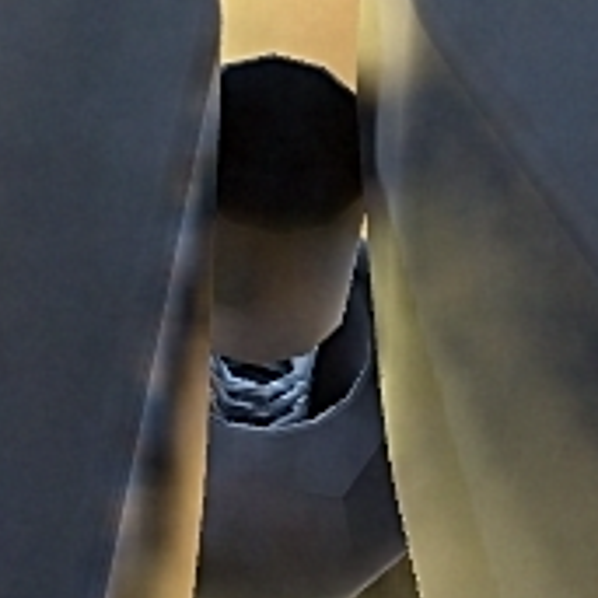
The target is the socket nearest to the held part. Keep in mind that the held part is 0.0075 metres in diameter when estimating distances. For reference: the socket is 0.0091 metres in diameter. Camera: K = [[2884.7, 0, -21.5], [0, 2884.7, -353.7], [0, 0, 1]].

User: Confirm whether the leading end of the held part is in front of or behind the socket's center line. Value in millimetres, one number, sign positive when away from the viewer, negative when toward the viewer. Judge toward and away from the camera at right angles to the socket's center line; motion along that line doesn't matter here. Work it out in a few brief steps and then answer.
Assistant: Bottom at (256, 282), socket at (263, 325)
Gap along the axis ≈ 4.2 mm
Pushed straight in, it lands at (252, 332)
Its miss has a component of 7.9 px toward the viewer
Scale that way ≈ 21.15 px/mm
Offset = 7.9 / 21.15 = 0.4 mm
Answer: -0.4

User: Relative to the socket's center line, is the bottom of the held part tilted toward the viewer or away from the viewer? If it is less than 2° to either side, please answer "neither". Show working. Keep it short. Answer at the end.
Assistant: Bottom at (256, 282)
10 mm back along its center line: (272, 169)
If it were straight, that would be at (266, 152)
The difference has a component of 15.7 px toward the viewer
At about 22.22 px/mm, that's 15.7 / 22.22 = 0.7 mm
Its top leans asin(0.7 / 10) = 4° that way, so its bottom points away from the viewer
Answer: Away

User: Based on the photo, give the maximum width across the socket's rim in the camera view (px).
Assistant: 215 px

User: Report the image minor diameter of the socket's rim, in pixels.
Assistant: 191 px

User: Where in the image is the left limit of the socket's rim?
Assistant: (155, 314)

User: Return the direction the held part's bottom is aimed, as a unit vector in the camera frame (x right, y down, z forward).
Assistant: [0.01, 0.61, 0.79]
